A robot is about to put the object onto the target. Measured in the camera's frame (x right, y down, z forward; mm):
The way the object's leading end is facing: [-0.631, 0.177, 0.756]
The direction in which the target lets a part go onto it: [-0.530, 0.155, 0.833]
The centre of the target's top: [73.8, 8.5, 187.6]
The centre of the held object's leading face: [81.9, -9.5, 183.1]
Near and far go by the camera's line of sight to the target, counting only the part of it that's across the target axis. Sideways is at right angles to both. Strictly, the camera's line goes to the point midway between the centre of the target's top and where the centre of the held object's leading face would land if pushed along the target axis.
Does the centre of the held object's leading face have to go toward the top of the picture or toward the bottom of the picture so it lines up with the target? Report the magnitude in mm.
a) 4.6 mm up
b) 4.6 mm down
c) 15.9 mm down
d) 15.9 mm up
c
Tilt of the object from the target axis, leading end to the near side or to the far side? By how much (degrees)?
near side, 7 degrees
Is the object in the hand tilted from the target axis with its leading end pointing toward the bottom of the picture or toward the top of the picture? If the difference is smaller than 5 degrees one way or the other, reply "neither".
neither
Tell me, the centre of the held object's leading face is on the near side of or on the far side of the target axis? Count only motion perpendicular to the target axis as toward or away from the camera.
far side
